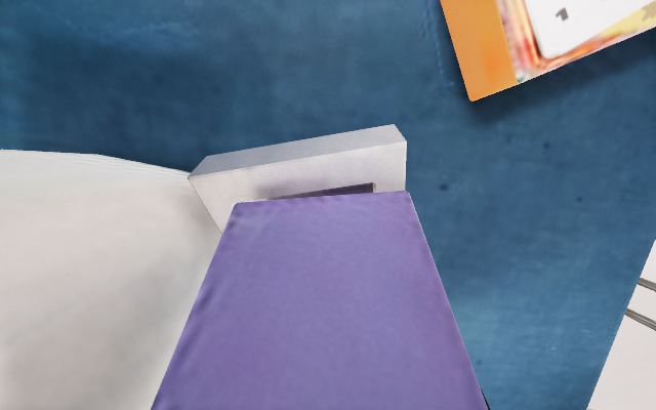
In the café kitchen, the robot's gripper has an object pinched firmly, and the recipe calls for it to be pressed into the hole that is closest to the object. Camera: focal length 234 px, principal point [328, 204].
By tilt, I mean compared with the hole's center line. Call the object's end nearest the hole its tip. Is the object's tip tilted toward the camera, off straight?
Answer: Yes.

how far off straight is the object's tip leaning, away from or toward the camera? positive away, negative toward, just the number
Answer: -7°

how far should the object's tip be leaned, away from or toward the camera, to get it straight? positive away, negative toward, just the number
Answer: +7°

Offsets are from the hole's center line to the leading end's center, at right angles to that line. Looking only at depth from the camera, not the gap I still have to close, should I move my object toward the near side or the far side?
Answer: Toward the far side.

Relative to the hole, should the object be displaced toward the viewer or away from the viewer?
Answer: Away from the viewer

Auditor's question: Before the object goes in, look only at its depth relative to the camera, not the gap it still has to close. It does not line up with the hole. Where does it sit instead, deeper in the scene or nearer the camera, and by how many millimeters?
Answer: Nearer the camera, 10.2 mm

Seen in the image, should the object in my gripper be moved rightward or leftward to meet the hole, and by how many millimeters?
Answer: Leftward, 6.4 mm

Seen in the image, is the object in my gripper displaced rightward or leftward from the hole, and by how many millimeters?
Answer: Rightward, 6.4 mm

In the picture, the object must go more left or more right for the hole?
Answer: More left

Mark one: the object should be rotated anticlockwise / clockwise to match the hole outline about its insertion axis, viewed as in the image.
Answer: anticlockwise
